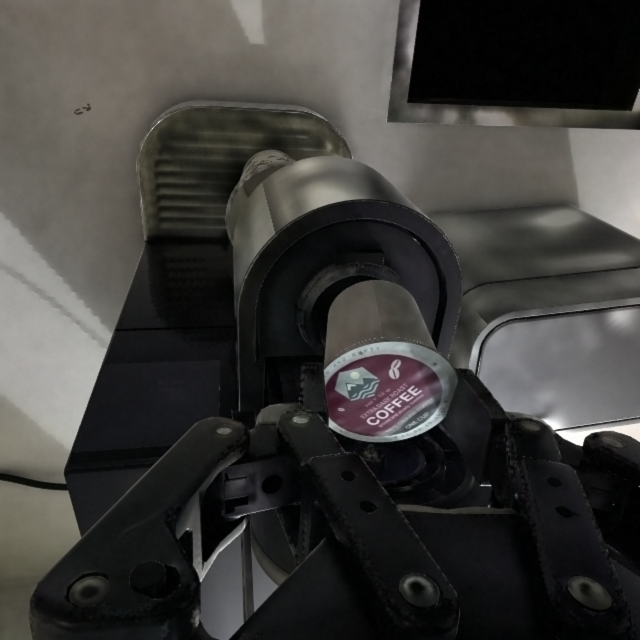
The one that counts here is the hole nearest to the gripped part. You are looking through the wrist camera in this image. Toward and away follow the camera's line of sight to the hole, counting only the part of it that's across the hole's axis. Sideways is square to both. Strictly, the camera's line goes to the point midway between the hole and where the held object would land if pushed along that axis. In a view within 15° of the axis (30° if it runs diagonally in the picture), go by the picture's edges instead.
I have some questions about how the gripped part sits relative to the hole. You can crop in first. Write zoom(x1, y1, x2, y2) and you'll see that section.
zoom(140, 120, 530, 510)
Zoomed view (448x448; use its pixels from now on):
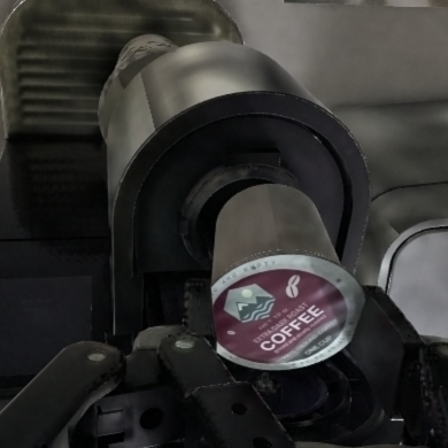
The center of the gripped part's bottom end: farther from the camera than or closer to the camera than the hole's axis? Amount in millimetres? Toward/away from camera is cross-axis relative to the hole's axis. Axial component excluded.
closer, 21.5 mm
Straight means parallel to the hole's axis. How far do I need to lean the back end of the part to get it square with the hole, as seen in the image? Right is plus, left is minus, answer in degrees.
11.1°
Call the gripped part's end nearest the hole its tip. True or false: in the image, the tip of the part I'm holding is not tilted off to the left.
True
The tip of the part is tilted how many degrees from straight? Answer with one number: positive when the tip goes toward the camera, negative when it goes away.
+2.8°
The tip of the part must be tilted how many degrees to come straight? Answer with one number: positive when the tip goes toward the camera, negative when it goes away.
-2.8°
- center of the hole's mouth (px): x=247, y=226
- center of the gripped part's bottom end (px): x=267, y=225
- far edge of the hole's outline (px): x=266, y=263
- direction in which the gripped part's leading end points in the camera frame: [-0.01, -0.62, 0.79]
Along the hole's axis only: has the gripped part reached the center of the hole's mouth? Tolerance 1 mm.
no
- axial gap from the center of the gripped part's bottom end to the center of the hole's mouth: 38.4 mm
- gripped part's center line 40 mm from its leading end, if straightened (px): x=302, y=292
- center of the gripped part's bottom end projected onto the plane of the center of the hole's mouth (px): x=243, y=180
